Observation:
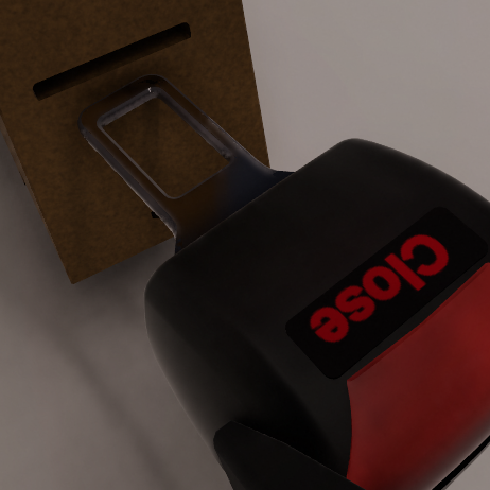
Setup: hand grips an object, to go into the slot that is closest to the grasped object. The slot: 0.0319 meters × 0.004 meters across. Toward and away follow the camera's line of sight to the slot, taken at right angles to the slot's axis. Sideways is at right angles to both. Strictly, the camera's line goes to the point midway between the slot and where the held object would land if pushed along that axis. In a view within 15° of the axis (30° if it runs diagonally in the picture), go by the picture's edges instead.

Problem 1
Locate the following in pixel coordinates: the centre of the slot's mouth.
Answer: (113, 60)
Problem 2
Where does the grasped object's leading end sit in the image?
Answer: (113, 95)
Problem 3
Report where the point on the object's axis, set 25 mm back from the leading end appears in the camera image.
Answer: (193, 173)
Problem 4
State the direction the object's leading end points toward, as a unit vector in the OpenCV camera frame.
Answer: [-0.62, -0.54, 0.56]
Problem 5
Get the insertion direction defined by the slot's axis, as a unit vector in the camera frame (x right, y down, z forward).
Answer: [-0.43, -0.52, 0.74]
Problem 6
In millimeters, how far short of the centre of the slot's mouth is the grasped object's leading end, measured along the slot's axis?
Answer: 1.5 mm
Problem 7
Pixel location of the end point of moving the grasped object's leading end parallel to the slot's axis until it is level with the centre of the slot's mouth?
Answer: (110, 91)
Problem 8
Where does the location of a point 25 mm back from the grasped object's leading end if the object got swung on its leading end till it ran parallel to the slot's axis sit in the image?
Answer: (164, 171)
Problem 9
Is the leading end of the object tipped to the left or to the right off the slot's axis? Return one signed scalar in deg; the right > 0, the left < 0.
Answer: -9
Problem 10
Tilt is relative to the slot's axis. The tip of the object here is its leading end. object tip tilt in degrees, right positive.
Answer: -9
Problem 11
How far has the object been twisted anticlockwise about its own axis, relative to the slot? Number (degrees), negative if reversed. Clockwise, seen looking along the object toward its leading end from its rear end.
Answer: -2
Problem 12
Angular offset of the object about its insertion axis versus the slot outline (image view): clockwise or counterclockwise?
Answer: clockwise
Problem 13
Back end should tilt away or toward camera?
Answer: toward
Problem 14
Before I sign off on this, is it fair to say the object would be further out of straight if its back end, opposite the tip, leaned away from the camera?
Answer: Yes
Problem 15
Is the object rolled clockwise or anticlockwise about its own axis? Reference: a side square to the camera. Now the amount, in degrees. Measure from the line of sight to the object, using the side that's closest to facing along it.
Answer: 24 degrees clockwise
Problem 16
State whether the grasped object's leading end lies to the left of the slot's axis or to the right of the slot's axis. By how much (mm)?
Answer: 3.8 mm left
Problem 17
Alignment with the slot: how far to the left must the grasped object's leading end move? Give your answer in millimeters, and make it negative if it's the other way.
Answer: -3.8
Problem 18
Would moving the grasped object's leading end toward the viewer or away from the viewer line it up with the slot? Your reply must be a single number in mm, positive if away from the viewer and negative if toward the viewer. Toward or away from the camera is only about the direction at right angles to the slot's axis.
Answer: -5.7
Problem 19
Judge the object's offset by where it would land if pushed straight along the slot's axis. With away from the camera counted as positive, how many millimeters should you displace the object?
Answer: -5.7 mm
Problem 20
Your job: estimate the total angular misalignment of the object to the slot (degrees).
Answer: 15
